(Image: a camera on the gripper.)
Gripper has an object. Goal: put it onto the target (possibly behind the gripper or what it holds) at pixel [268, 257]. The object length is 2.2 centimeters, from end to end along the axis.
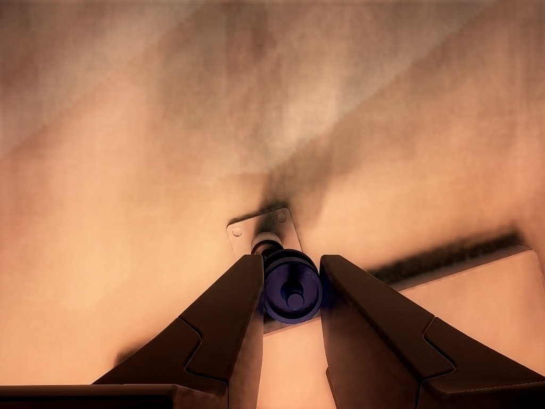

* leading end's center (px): (287, 278)
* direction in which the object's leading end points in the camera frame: [-0.04, -0.05, 1.00]
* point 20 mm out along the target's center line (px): (271, 275)

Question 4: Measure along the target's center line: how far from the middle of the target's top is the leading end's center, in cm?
Can't tell exactly when looking along the axis: about 0.00 to 0.80 cm. A side view would help.
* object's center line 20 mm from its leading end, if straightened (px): (294, 301)
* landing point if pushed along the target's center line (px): (287, 278)

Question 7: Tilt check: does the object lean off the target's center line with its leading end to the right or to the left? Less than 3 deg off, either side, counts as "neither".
neither

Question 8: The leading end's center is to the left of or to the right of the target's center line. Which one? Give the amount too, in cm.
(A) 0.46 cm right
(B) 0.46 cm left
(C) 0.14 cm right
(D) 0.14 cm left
A

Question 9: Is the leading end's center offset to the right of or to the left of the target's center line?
right

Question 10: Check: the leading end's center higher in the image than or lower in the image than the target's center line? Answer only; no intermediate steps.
lower

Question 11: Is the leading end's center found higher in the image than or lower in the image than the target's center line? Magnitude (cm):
lower, 0.50 cm

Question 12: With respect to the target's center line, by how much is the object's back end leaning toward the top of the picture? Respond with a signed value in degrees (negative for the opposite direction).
1
